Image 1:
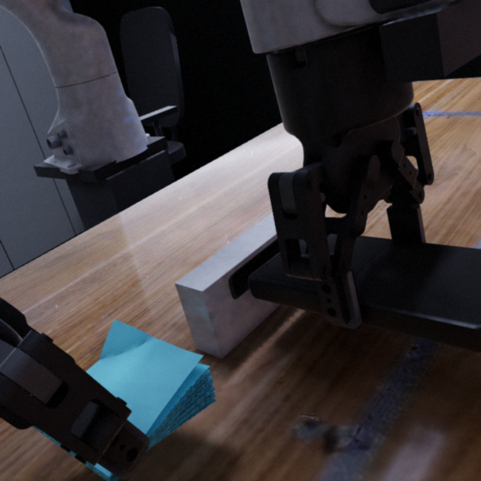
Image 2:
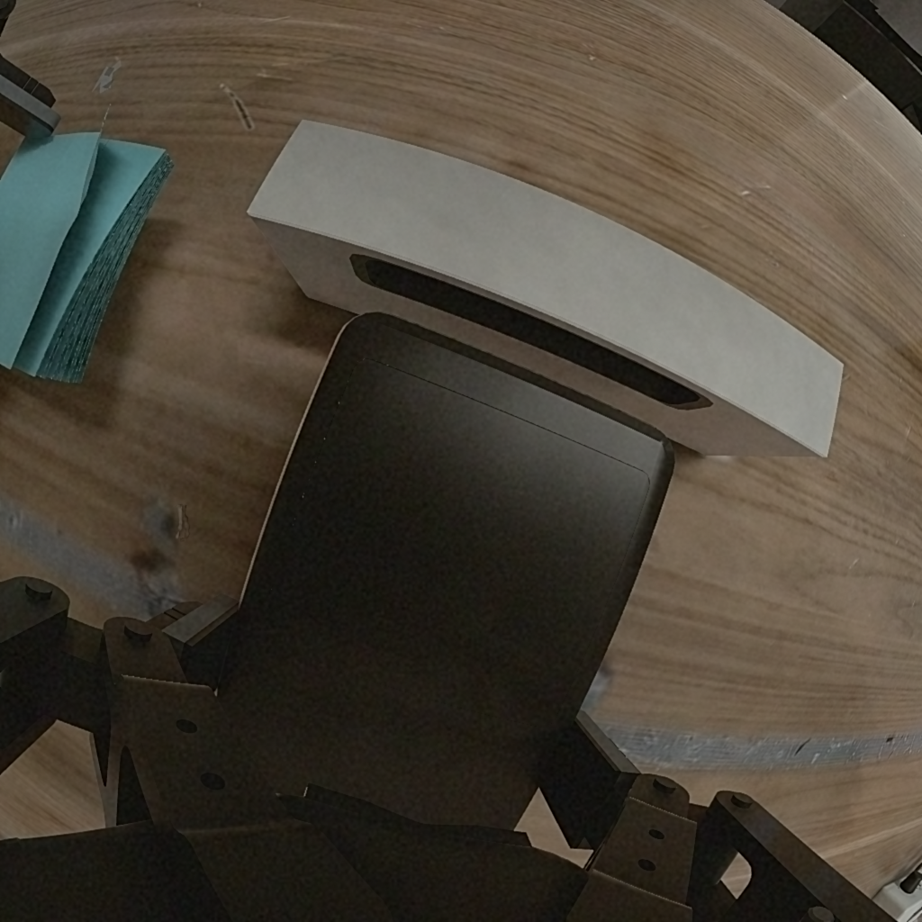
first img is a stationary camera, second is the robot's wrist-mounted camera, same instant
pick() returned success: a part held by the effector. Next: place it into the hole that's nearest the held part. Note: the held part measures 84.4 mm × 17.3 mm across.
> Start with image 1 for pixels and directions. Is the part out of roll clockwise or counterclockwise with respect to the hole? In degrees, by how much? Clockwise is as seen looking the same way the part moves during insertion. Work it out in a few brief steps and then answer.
Across its leading end, its midline runs from (277, 252) to (281, 269)
Matched to the hole, that would run from (276, 252) to (281, 269)
So it's rolled about 1° clockwise
So: Clockwise, 1 degree
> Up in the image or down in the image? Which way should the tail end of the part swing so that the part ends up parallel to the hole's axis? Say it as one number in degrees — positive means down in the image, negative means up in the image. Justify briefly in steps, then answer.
Leading end at (279, 261)
50 mm back along its center line: (333, 270)
If it were straight, that would be at (334, 272)
The difference has a component of 2.1 px up in the image
At about 1.41 px/mm, that's 2.1 / 1.41 = 1.5 mm
Its tail end leans asin(1.5 / 50) = 2° that way, so its leading end points down in the image
So: 2
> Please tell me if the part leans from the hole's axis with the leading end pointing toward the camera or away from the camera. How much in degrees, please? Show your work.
Leading end at (279, 261)
50 mm back along its center line: (333, 270)
If it were straight, that would be at (334, 272)
The difference has a component of 1.5 px toward the camera
At about 0.71 px/mm, that's 1.5 / 0.71 = 2.1 mm
Its tail end leans asin(2.1 / 50) = 2° that way, so its leading end points away from the camera
So: Away, 2 degrees
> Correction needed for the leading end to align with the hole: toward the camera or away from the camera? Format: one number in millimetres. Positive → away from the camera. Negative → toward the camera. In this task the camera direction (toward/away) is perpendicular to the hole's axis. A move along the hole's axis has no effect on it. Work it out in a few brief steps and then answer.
Image 1: leading end at (279, 261), hole at (268, 258)
Image 2: leading end at (524, 373), hole at (537, 334)
Let g be the gap along the axis, d the offset away from image 1's camera, and s the offset downward in image 1
s ≈ 0.0 mm
In image 1 it looks 8.2 mm out along the axis: 0.8 g + 0.6 d = 8.2
In image 2 it looks 0.2 mm across the axis (right is positive): 0.7 d - 0.71 s = 0.2
Solving: g = 10.0 mm, d = 0.3 mm
So: -0.3
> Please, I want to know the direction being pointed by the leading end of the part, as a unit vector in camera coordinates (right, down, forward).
[-0.72, -0.10, 0.68]
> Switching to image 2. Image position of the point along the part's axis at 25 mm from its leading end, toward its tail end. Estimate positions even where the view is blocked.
(487, 473)
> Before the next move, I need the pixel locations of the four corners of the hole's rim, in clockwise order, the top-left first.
(362, 255), (708, 399), (669, 406), (371, 285)
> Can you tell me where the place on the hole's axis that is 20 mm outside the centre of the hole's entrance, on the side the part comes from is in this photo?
(509, 412)
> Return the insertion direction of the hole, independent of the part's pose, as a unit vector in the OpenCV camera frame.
[0.35, -0.94, 0.01]
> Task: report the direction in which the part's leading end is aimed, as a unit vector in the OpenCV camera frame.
[0.36, -0.93, 0.07]
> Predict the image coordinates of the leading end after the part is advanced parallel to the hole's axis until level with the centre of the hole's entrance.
(538, 334)
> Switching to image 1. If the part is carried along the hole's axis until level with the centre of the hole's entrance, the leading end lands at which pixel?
(268, 258)
